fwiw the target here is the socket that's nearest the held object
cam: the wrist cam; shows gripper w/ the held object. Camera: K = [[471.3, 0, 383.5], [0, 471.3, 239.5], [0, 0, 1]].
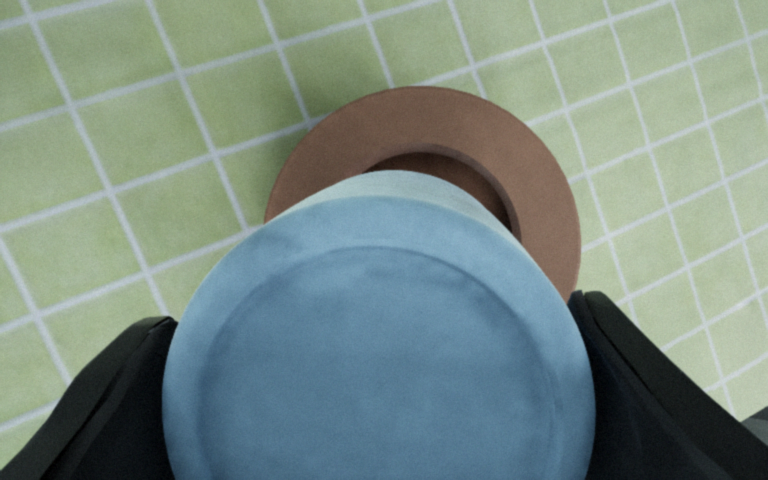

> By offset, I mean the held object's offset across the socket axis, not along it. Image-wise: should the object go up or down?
Up
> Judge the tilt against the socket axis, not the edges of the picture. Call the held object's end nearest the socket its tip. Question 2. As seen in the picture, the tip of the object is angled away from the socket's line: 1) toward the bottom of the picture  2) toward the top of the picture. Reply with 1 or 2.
2
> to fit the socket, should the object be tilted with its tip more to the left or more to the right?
right
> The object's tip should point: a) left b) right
b
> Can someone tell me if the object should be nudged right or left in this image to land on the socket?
It should be nudged right.
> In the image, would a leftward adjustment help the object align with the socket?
No
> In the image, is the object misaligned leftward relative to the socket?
Yes
